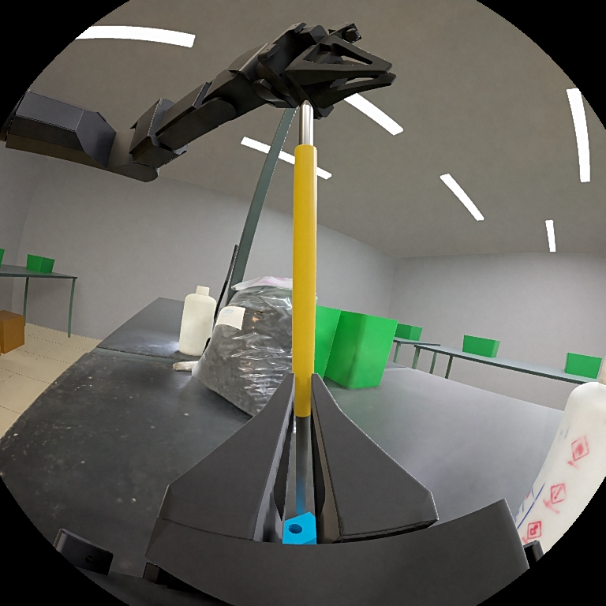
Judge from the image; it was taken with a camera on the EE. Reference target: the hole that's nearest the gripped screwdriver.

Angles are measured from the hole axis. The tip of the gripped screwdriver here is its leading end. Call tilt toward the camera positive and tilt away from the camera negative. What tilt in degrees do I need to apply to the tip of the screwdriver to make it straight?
+10°
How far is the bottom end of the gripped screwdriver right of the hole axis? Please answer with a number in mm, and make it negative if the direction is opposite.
0
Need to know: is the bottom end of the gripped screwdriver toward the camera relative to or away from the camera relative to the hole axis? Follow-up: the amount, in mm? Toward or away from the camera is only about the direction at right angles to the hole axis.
away, 2 mm
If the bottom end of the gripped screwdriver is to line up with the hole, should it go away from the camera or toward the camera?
toward
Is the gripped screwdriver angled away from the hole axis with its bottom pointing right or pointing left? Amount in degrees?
right, 8 deg
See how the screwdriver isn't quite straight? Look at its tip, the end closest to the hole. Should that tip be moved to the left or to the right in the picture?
Left
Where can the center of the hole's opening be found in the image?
(295, 528)
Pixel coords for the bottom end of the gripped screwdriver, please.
(300, 512)
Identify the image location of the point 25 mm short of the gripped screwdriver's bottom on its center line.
(301, 493)
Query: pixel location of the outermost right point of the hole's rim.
(302, 530)
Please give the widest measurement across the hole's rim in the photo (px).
14 px
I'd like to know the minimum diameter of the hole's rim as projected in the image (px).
10 px
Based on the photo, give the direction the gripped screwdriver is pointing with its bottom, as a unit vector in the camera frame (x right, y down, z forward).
[-0.01, 0.99, 0.13]
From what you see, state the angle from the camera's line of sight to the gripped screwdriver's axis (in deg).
33 deg
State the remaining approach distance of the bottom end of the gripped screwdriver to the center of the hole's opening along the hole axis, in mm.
21 mm
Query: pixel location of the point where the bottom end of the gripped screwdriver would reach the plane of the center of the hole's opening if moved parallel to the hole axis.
(296, 527)
